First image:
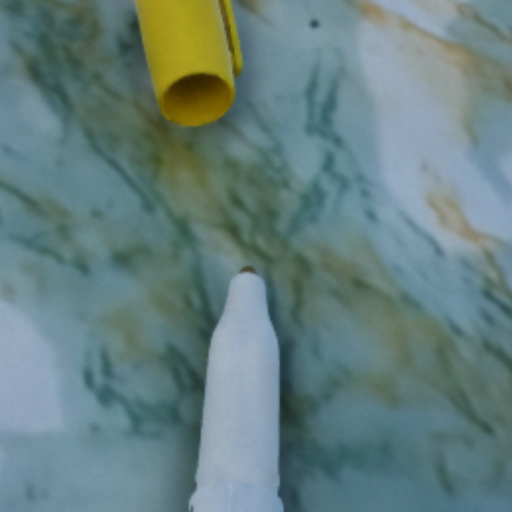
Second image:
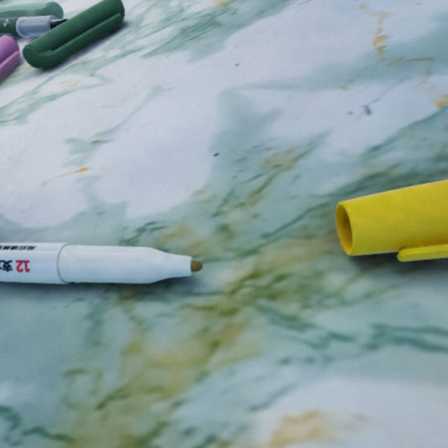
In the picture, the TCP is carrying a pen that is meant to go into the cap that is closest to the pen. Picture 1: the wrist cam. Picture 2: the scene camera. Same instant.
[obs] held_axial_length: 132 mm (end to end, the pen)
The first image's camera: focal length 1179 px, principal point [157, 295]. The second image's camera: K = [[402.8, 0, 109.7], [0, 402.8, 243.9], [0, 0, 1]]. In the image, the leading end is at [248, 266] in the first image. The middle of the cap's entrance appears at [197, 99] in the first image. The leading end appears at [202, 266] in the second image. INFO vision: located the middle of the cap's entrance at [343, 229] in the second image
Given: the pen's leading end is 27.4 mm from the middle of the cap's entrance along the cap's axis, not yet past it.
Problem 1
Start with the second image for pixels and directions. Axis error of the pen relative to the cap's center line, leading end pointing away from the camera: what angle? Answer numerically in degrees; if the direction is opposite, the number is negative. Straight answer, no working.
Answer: -8
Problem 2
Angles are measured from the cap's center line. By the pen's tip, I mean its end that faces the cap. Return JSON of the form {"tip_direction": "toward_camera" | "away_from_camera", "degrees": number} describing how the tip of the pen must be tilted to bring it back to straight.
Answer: {"tip_direction": "away_from_camera", "degrees": 8}
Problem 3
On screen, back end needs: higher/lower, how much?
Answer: Lower, 10°
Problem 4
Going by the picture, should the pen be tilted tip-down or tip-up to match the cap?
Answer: tip-up
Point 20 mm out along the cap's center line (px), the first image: [221, 211]
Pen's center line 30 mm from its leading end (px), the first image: [237, 481]
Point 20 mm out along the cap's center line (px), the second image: [236, 245]
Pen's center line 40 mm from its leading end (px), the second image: [42, 262]
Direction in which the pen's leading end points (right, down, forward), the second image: [0.91, 0.00, -0.41]
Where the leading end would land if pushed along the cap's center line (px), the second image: [347, 245]
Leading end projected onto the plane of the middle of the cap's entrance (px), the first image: [213, 109]
